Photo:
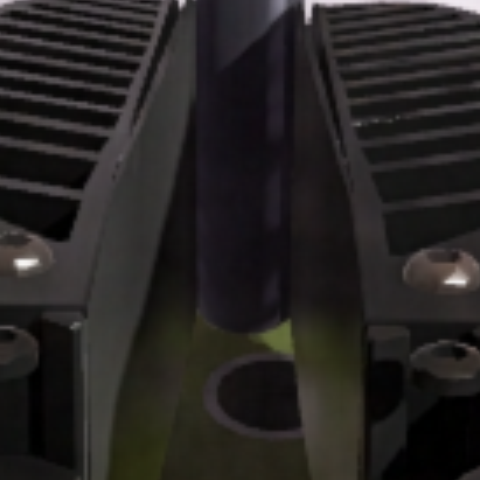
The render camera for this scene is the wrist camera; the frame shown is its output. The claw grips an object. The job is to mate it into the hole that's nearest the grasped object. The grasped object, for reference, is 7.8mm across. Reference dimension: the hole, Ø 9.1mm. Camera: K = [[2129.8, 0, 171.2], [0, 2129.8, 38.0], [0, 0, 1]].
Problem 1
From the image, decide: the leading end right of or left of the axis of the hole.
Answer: left
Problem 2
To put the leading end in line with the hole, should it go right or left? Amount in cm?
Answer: 0.24 cm right
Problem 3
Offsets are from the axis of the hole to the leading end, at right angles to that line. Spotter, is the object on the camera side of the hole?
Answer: No
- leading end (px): (245, 312)
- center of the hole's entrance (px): (275, 394)
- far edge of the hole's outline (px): (275, 359)
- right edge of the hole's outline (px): (334, 395)
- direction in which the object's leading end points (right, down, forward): [0.00, 0.89, 0.45]
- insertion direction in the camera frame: [0.01, 0.89, 0.46]
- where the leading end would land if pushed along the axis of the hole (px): (244, 363)
